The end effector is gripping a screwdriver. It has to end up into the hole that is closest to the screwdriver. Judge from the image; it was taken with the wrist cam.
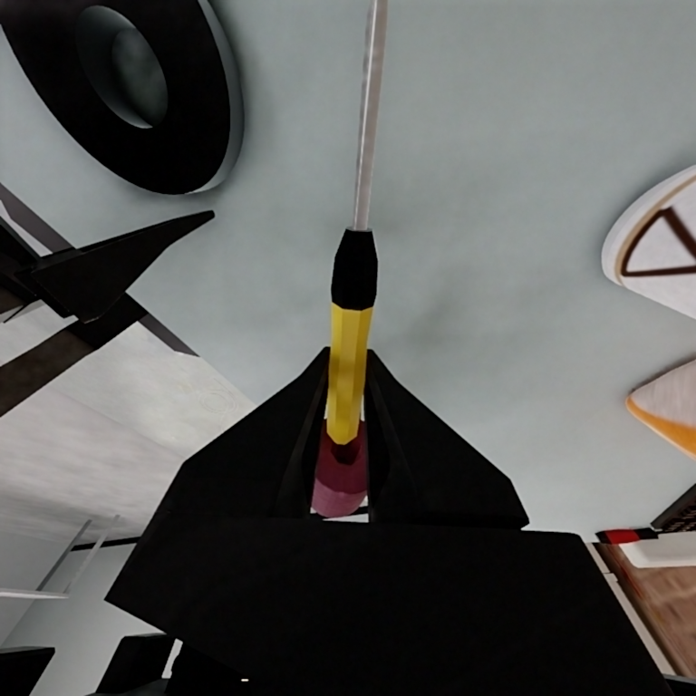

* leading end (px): [341, 436]
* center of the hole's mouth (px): [346, 448]
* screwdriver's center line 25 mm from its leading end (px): [343, 412]
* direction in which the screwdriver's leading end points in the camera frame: [-0.06, 0.78, 0.62]
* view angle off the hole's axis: 29°
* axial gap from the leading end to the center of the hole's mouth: 1.8 mm
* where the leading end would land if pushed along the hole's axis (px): [341, 437]
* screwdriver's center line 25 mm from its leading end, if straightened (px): [349, 413]
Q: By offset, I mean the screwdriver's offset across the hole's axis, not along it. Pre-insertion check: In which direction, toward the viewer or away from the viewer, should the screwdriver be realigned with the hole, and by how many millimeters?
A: Toward the viewer, 5.7 mm
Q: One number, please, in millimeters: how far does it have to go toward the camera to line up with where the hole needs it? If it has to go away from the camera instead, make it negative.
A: +5.7 mm
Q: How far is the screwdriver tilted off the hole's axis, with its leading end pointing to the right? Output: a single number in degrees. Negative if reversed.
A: 8
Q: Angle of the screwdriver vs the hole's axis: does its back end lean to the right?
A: no
